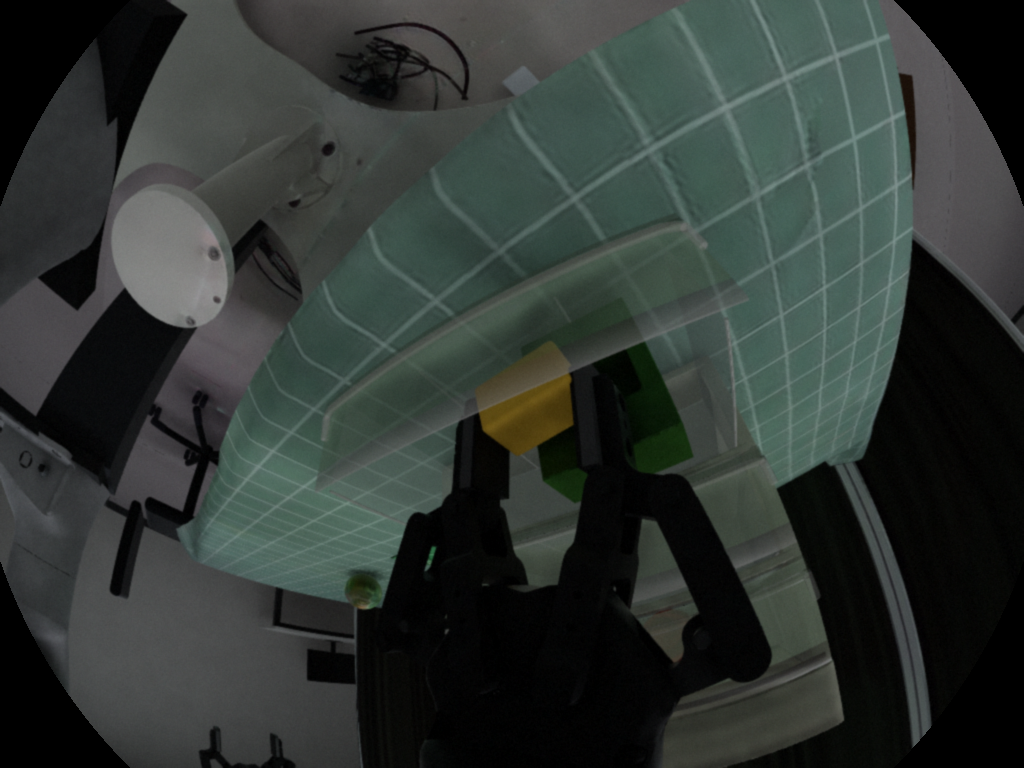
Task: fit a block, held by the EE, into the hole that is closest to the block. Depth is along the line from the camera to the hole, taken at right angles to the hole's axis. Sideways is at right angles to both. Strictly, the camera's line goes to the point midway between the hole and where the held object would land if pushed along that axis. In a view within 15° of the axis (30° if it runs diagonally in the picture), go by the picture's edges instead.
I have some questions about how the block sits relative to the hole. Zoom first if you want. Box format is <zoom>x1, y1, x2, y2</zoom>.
<zoom>430, 220, 710, 500</zoom>
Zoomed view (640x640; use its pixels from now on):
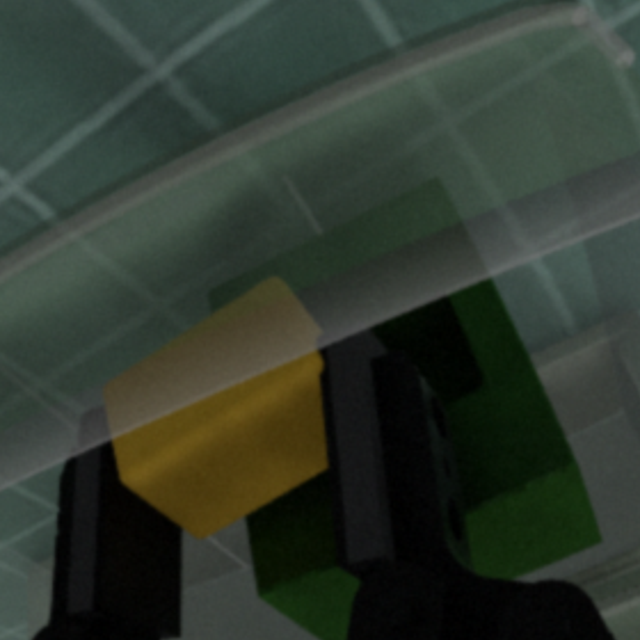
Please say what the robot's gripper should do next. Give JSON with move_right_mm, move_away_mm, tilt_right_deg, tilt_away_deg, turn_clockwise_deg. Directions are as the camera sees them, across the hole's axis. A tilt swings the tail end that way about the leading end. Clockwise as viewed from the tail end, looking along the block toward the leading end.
{"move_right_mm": 21.2, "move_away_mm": 0.9, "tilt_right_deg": 1, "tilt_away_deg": -1, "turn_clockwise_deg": 8}
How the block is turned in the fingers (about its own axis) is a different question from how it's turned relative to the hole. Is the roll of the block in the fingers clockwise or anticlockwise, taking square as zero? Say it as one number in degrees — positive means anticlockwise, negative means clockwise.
19
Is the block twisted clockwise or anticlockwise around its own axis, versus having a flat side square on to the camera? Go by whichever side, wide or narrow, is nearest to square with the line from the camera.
clockwise
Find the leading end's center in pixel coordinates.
(271,446)
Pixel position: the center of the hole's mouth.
(371,378)
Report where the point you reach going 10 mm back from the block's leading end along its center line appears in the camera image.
(242,418)
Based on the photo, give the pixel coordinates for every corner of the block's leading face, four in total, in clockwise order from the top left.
(174,450), (337,350), (382,440), (200,545)
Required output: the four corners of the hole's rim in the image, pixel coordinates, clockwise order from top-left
(270,372), (445,289), (486,385), (291,472)
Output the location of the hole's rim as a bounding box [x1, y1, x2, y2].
[270, 289, 486, 472]
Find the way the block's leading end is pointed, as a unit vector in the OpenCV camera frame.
[0.54, 0.53, 0.66]
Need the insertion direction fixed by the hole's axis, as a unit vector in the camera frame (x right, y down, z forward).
[0.52, 0.52, 0.67]
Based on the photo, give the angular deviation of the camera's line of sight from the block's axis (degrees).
41
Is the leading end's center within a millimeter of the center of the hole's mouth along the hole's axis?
no
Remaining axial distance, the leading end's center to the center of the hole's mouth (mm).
4.4 mm
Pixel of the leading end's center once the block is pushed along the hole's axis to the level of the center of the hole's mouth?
(282,457)
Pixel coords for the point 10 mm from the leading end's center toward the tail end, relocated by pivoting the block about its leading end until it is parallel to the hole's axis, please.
(243,418)
